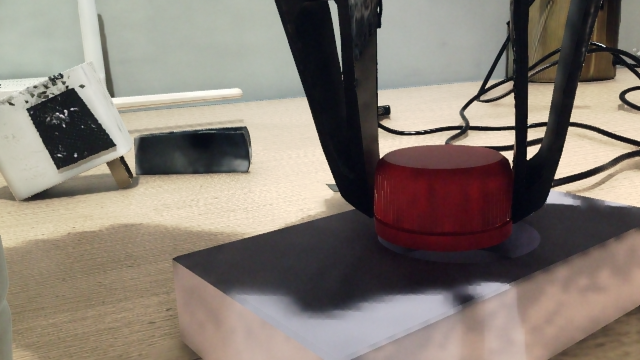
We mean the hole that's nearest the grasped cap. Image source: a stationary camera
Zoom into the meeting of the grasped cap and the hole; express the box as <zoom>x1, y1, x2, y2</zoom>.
<zoom>300, 30, 630, 360</zoom>
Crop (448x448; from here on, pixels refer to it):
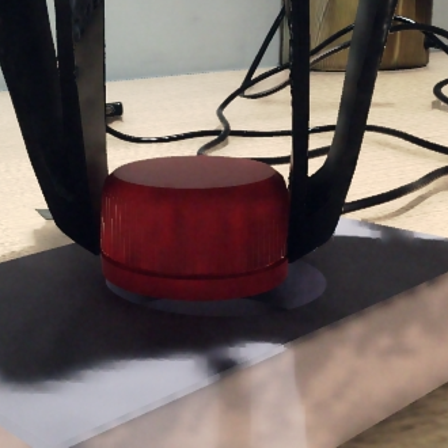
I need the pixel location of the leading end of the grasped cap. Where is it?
(192, 268)
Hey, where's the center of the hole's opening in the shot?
(212, 276)
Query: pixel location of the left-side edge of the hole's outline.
(105, 274)
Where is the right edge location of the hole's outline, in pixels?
(325, 278)
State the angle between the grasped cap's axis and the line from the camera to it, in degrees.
71°
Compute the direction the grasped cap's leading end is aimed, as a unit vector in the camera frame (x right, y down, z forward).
[0.05, 0.97, 0.24]
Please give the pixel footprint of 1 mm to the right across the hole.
6.0
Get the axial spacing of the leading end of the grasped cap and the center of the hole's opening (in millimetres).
1.5 mm
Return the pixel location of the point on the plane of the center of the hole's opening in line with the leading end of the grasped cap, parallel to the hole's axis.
(192, 276)
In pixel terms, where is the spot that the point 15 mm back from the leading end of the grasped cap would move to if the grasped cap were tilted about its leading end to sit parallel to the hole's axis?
(192, 182)
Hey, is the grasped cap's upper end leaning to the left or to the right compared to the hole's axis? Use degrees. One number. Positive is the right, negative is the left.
0
